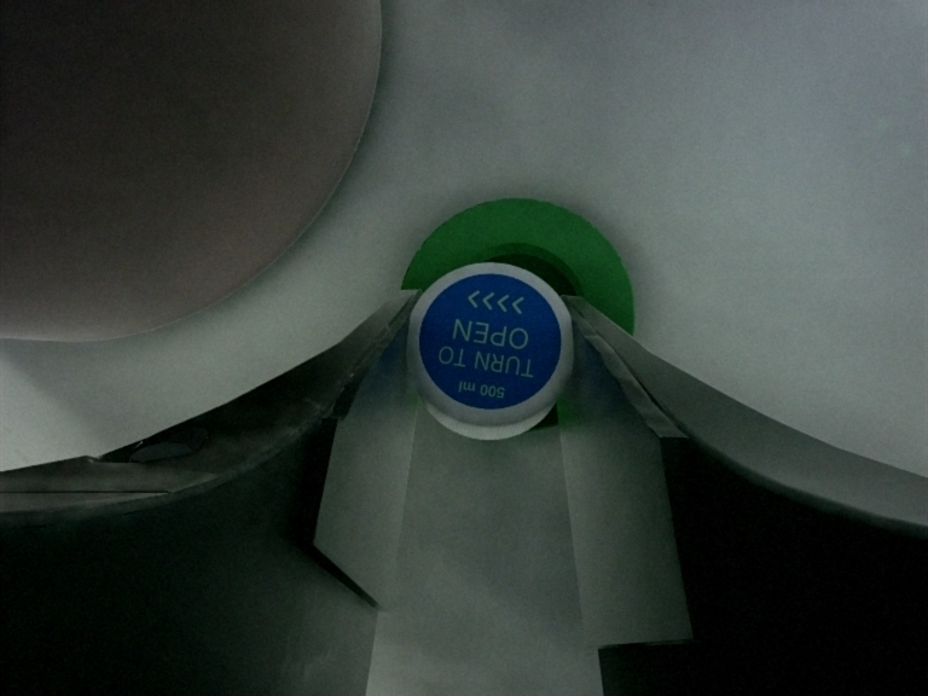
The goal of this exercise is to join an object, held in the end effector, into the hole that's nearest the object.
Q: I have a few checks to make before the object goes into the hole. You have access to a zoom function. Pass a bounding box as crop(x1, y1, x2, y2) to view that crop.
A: crop(340, 110, 760, 530)
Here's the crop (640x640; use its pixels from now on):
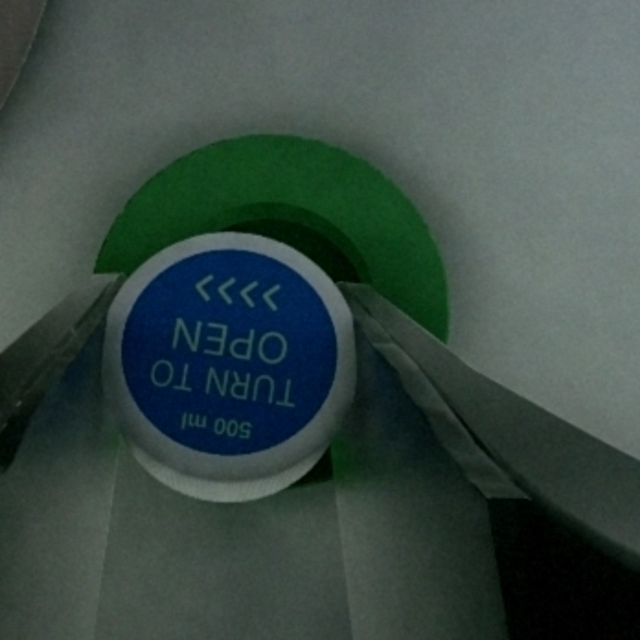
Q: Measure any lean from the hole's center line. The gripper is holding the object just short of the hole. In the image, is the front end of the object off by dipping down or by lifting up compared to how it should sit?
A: down
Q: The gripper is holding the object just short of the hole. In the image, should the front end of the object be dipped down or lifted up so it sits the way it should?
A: up
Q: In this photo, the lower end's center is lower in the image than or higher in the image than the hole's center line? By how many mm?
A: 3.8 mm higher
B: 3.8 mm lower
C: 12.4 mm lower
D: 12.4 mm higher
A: C
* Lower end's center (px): (227, 386)
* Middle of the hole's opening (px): (265, 308)
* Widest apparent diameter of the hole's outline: 218 px
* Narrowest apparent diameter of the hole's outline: 213 px
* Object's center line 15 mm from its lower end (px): (228, 352)
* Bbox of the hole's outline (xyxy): [158, 202, 375, 416]
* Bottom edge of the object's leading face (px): (227, 502)
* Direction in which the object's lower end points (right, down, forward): [0.03, 0.28, 0.96]
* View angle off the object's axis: 15°
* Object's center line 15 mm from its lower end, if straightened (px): (220, 376)
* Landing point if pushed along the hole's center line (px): (231, 392)
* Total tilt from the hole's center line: 11°
